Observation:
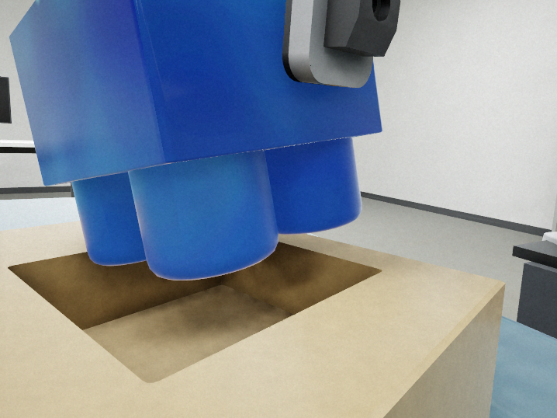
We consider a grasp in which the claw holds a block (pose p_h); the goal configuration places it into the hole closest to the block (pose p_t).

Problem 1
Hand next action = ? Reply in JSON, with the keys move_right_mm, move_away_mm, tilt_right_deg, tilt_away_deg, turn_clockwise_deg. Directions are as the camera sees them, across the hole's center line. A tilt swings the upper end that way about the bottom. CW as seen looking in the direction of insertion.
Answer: {"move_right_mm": -6.9, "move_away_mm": -4.4, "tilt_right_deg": 11, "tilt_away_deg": -4, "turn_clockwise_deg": -2}
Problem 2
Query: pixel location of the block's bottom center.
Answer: (231, 238)
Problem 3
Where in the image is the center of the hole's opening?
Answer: (203, 268)
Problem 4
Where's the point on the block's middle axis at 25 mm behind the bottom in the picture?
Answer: (214, 145)
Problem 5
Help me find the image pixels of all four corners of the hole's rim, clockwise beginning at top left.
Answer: (5, 266), (223, 226), (384, 270), (148, 385)
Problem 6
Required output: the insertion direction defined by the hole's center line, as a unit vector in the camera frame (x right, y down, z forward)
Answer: [-0.04, 0.99, 0.14]
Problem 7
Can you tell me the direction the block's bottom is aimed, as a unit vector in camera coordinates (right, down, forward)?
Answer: [0.16, 0.98, 0.11]
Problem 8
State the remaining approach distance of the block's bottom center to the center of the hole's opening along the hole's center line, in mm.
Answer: 6.7 mm
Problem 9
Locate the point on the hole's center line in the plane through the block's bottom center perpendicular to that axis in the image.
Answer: (203, 243)
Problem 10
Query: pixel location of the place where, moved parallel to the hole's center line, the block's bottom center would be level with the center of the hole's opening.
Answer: (230, 262)
